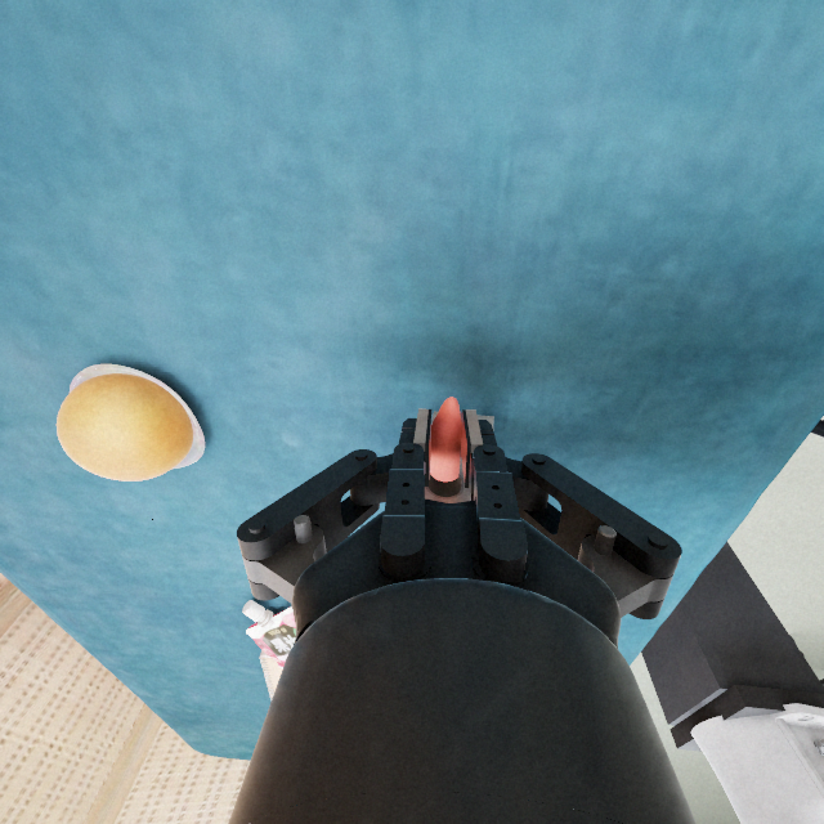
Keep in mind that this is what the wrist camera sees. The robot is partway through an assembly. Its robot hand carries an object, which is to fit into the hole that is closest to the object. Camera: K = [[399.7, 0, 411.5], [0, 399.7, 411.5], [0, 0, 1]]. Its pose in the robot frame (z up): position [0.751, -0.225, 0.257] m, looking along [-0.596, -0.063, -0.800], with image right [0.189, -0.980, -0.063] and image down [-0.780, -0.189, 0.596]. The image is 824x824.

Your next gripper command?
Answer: Swing the object's rear end 3° to the near side, pivoting on its leading end. Shift the object 0.0021 m to the near side. Then push it straight in.
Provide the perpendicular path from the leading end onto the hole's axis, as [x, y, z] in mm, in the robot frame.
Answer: [0.0, 0.0, 2.1]
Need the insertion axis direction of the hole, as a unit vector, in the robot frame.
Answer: [-0.98, -0.22, 0.00]
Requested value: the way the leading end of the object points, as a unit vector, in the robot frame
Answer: [-0.98, -0.19, 0.05]
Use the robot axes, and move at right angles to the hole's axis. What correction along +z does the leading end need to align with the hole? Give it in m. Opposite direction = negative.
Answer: 0.0021
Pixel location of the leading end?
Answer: (445,471)
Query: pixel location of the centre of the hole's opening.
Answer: (444,483)
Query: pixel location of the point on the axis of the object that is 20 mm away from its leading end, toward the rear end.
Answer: (446,441)
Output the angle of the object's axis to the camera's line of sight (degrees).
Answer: 48
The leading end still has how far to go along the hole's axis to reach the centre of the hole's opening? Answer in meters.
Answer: 0.0070 m
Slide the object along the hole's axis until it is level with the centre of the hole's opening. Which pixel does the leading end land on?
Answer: (444,480)
